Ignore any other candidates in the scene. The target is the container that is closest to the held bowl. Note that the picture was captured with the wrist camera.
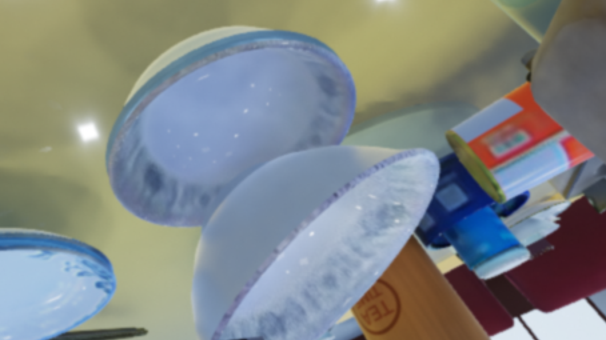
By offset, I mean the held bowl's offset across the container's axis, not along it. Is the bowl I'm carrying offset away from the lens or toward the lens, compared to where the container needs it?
It's offset away from the lens.
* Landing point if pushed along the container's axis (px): (228,169)
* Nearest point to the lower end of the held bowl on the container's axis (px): (258,197)
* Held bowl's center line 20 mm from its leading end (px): (278,238)

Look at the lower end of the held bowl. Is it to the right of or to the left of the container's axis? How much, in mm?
7 mm left
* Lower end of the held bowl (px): (247,209)

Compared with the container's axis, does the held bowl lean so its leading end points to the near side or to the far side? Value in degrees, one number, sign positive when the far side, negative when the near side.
4
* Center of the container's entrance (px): (238,156)
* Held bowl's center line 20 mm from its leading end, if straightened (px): (265,248)

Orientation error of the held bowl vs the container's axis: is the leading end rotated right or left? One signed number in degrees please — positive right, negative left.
-19

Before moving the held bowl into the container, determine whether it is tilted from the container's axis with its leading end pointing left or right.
Left
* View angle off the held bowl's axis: 60°
